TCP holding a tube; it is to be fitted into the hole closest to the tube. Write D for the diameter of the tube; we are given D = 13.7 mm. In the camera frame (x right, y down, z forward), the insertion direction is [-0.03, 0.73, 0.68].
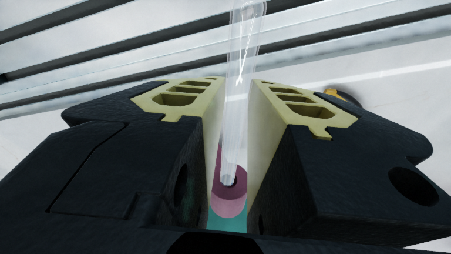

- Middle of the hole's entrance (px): [229, 179]
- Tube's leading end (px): [227, 179]
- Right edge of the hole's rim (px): [237, 180]
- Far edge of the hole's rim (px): [229, 172]
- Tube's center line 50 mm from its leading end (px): [230, 150]
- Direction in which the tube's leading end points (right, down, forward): [-0.05, 0.67, 0.74]
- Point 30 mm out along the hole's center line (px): [230, 161]
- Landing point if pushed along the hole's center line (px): [226, 180]

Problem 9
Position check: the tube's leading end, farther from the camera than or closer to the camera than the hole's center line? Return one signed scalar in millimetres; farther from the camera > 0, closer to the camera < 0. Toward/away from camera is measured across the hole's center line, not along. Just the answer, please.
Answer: -1

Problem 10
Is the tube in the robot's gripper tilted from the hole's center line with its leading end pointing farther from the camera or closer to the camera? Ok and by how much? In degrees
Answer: Farther, 5 degrees

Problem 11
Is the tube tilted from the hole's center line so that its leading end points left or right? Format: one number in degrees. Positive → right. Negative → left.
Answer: -1

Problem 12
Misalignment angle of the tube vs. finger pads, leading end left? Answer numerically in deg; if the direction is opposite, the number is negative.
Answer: 0
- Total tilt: 5 degrees
